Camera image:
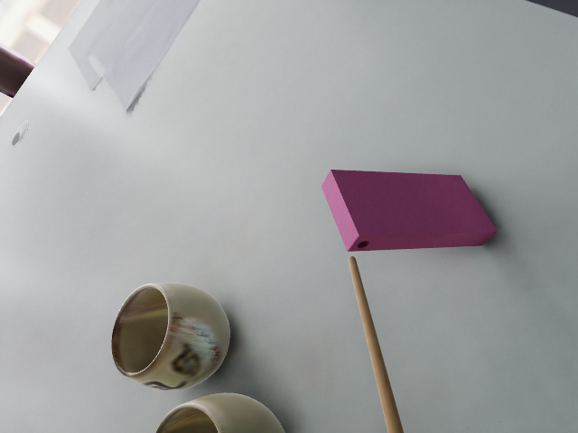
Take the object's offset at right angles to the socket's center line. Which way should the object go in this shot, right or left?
It should go right.
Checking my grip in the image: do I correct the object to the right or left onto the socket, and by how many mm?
Right, 7.8 mm
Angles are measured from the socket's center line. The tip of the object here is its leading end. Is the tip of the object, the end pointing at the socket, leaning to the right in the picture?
Yes
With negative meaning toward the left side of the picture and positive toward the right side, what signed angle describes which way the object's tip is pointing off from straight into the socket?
+5.4°
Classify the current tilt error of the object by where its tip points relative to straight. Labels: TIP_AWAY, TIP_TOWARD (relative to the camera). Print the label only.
TIP_AWAY
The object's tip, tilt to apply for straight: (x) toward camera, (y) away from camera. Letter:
x
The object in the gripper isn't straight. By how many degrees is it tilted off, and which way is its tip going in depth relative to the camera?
15.9°, tip away from the camera
